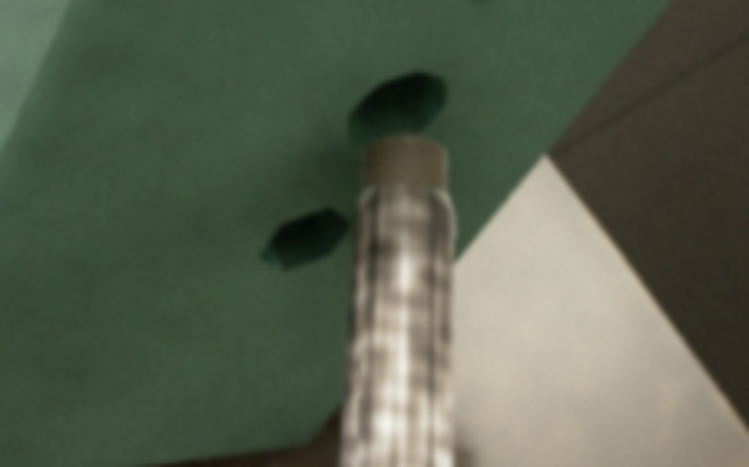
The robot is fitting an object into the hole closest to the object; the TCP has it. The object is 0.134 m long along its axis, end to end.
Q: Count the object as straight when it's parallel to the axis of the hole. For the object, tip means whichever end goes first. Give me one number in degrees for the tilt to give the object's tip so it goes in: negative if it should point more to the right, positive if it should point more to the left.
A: +28.4°
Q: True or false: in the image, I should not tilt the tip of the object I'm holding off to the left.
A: False
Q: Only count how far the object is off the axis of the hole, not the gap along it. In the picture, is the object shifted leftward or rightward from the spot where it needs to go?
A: It's shifted leftward.
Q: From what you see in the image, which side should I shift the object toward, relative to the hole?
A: The right
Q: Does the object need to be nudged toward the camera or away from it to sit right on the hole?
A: Toward it
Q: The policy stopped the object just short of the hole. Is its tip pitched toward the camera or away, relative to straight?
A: Its tip is pitched toward the camera.
